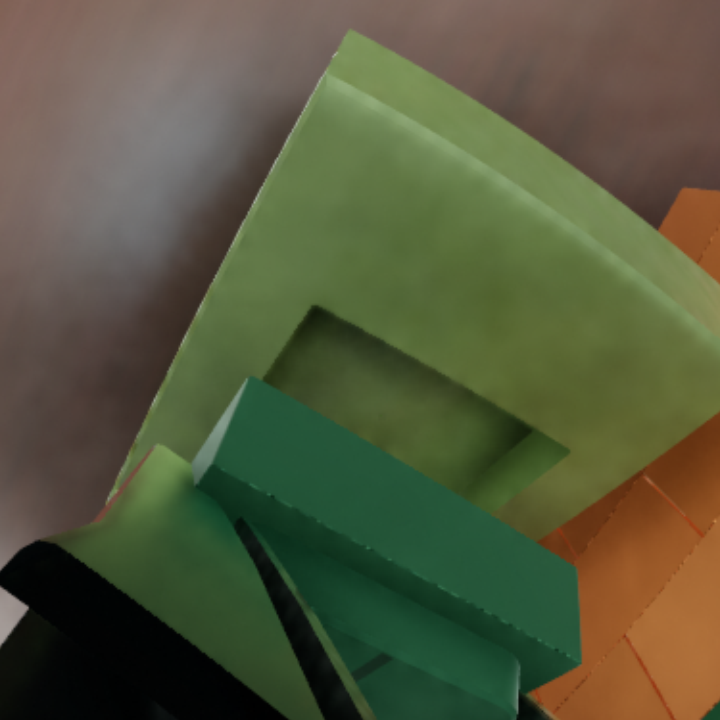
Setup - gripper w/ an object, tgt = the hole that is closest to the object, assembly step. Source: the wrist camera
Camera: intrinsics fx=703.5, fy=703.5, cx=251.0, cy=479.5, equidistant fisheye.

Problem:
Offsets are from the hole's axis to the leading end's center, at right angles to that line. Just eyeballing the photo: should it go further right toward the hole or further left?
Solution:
It should go further right.
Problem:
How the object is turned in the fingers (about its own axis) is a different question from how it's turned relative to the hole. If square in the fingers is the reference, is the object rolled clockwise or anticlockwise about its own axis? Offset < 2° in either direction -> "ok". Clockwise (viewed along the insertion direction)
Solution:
Anticlockwise
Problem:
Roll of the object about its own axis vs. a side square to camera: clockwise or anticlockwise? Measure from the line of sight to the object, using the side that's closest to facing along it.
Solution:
Clockwise
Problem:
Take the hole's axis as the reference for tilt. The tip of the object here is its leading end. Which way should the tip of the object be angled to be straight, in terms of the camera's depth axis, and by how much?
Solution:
Toward the camera, 6°
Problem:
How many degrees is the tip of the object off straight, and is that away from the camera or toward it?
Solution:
6°, away from the camera
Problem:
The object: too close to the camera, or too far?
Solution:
Too close
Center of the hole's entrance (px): (372, 463)
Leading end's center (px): (327, 575)
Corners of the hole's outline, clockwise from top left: (313, 303), (572, 451), (410, 572), (199, 475)
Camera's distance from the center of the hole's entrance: 8.7 cm
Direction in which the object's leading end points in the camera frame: [0.25, -0.69, 0.68]
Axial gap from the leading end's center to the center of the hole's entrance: 24.2 mm
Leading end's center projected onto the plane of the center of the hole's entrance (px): (364, 391)
